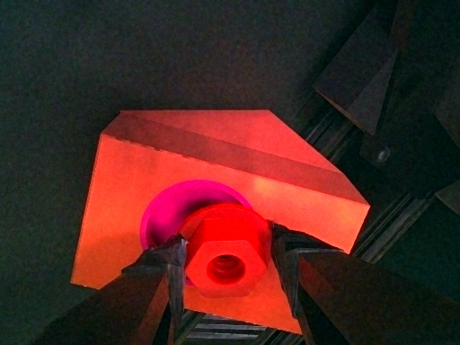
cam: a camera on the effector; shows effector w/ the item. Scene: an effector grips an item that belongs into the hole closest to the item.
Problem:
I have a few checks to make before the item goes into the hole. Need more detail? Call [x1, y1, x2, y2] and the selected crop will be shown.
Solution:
[100, 105, 340, 345]
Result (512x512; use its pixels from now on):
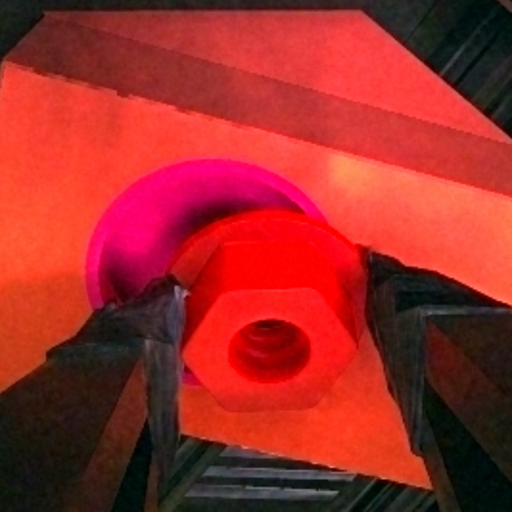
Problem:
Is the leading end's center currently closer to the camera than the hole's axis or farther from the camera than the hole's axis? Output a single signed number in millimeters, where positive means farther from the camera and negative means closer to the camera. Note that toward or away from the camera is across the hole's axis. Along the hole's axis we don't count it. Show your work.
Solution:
Leading end at (265, 296), hole at (213, 278)
Gap along the axis ≈ 3.5 mm
Pushed straight in, it lands at (265, 286)
Its miss has a component of 7.9 px farther from the camera
Scale that way ≈ 5.33 px/mm
Offset = 7.9 / 5.33 = 1.5 mm
So: 1.5
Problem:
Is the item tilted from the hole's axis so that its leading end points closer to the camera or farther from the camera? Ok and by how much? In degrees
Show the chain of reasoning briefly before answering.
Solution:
If it were straight, the item would be seen about 29° from end-on
It's seen about 38° from end-on
Its tail end leans 38 - 29 = 9° farther from the camera, so its leading end points closer to the camera
So: closer, 9°
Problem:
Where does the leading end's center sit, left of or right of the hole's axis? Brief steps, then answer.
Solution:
Leading end at (265, 296), hole at (213, 278)
Gap along the axis ≈ 3.5 mm
Pushed straight in, it lands at (265, 286)
Its miss has a component of 51.7 px right
Scale that way ≈ 6.0 px/mm
Offset = 51.7 / 6.0 = 8.6 mm
So: right
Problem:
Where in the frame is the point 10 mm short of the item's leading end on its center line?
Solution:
(268, 337)
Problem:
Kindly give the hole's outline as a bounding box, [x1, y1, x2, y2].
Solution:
[98, 171, 327, 375]
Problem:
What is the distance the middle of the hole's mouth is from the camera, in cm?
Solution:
15.4 cm
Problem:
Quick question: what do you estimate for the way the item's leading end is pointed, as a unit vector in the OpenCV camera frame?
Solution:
[-0.05, -0.48, 0.88]
